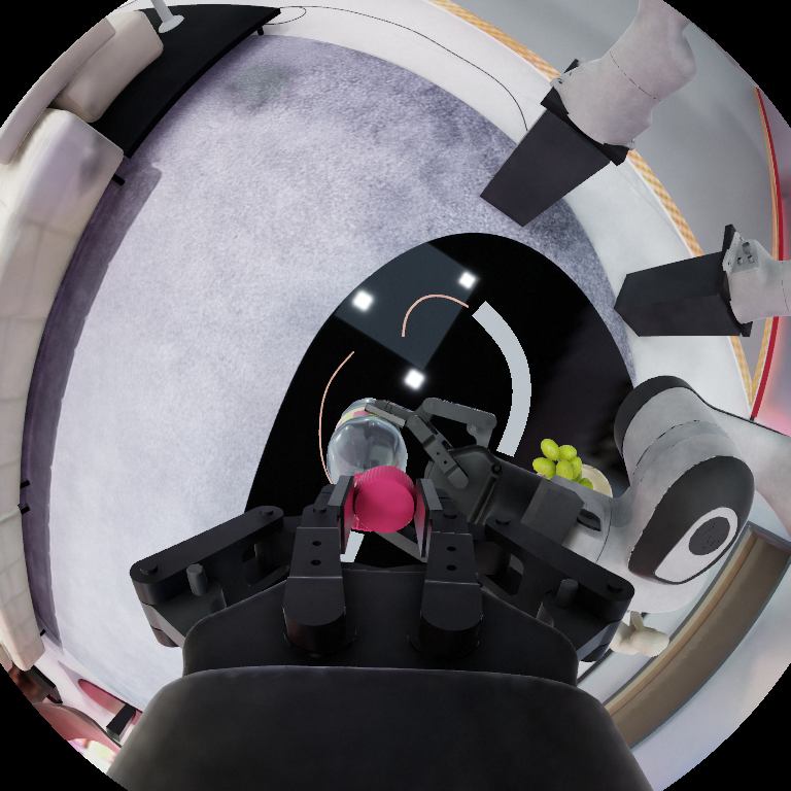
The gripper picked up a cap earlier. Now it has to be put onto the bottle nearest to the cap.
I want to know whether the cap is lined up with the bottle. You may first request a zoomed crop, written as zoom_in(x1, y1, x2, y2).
zoom_in(320, 410, 470, 560)
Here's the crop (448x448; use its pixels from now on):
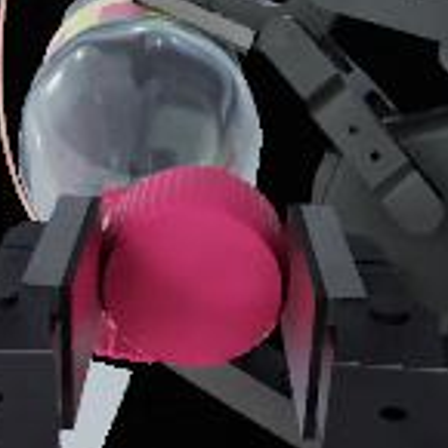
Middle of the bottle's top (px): (136, 304)
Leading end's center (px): (194, 250)
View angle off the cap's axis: 23.4 degrees
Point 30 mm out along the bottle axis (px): (135, 395)
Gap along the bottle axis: 4 mm
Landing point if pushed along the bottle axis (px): (192, 240)
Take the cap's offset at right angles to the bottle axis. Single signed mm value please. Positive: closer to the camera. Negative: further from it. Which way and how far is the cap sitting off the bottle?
12
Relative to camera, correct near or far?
Far
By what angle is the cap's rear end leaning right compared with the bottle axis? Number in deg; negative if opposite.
-3.9
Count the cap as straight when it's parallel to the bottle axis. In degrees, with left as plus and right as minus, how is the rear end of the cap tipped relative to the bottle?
+3.9°
